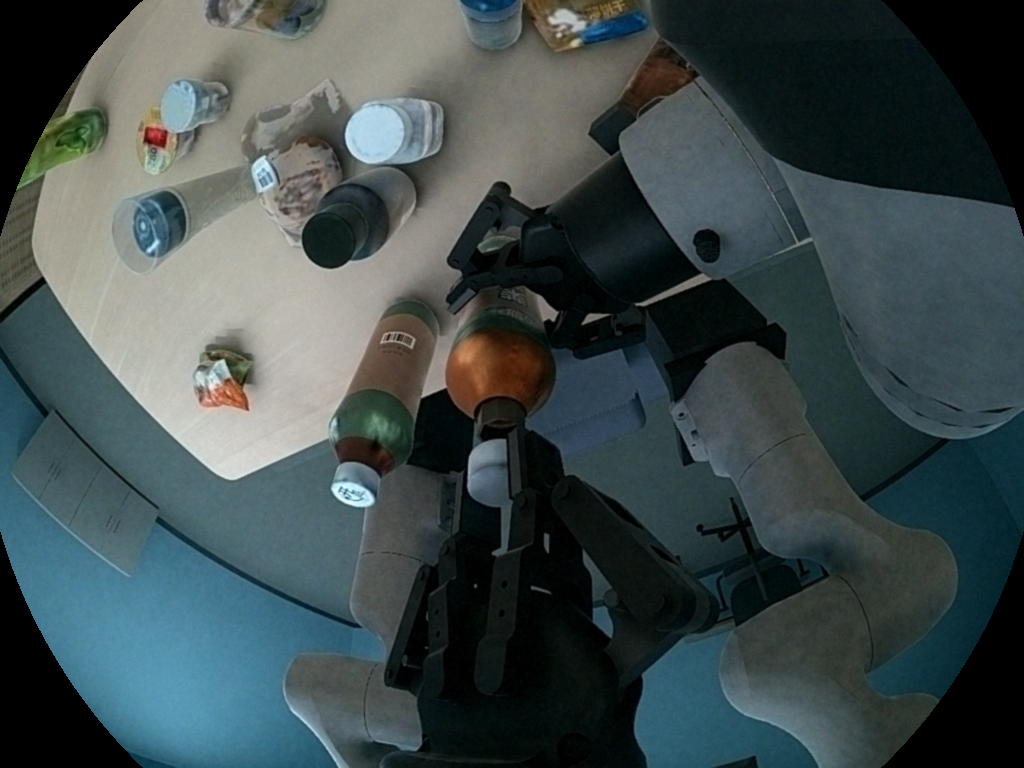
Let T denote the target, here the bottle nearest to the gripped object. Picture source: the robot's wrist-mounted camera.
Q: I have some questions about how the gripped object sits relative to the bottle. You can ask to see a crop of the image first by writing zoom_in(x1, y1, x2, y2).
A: zoom_in(450, 400, 580, 530)
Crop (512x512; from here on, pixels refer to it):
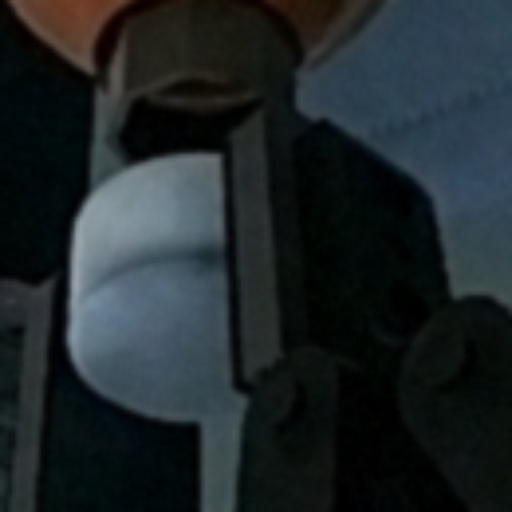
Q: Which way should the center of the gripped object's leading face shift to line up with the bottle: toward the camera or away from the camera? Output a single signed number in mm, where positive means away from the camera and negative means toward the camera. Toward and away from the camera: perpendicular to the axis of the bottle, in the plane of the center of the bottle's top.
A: 0.1
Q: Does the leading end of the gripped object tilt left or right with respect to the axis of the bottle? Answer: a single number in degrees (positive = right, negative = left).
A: -1
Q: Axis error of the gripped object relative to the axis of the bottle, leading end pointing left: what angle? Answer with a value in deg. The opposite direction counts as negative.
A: 1
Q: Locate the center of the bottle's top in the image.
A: (200, 136)
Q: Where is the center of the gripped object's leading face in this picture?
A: (199, 237)
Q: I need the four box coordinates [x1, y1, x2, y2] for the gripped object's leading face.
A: [74, 148, 324, 315]
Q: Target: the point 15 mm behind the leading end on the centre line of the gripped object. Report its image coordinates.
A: (202, 336)
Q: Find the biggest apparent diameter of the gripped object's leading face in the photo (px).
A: 250 px
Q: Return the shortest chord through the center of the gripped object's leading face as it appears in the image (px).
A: 166 px
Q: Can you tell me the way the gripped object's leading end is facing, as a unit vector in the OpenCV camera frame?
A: [-0.05, -0.59, 0.81]
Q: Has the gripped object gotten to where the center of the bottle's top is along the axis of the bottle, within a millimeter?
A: no
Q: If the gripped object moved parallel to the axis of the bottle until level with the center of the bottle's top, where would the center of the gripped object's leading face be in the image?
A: (199, 136)
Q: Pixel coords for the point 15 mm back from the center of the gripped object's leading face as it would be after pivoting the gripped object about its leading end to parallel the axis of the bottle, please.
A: (199, 342)
